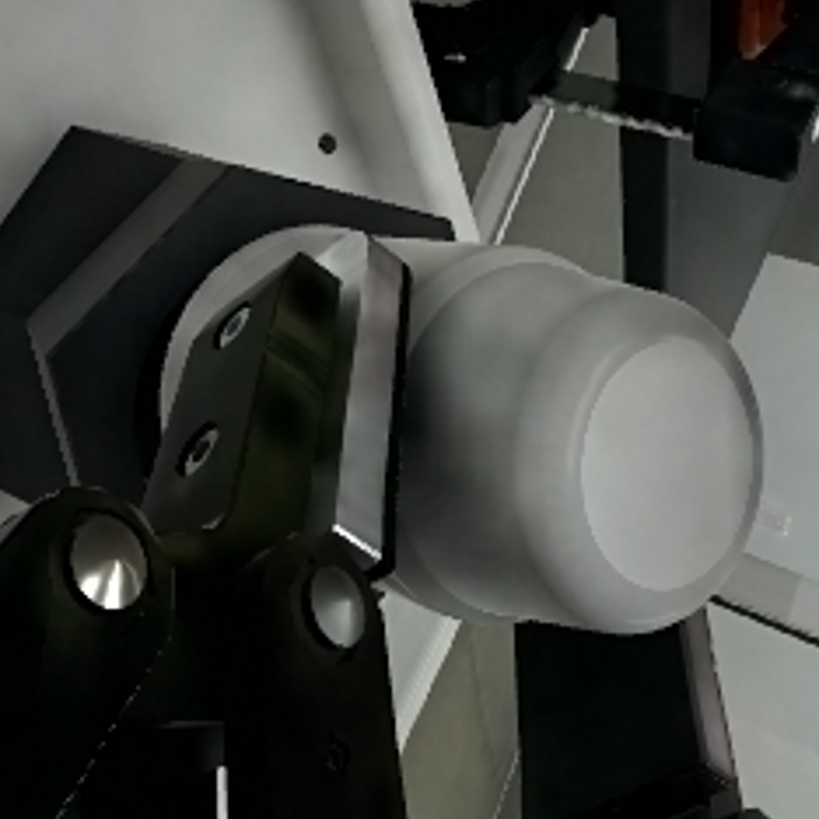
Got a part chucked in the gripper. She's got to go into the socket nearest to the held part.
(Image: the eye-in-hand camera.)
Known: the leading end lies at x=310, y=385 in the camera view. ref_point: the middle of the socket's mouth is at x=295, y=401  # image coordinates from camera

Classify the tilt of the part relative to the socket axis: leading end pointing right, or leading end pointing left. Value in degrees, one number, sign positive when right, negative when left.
-10

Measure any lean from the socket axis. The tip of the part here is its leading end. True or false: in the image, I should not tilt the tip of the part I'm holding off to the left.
True
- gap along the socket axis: 0.39 cm
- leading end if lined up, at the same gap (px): x=303, y=407
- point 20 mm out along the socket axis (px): x=341, y=434
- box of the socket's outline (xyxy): [133, 242, 439, 564]

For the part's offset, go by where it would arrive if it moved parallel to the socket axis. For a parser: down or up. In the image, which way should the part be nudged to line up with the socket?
down

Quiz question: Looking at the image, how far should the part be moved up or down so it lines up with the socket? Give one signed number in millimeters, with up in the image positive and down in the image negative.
-2.9 mm

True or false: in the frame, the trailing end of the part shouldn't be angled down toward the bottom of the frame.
False

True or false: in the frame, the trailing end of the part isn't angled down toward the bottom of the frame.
True
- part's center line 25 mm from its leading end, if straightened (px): x=373, y=426
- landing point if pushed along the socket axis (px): x=302, y=380
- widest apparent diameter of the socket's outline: 331 px
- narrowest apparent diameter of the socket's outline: 296 px
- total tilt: 11°
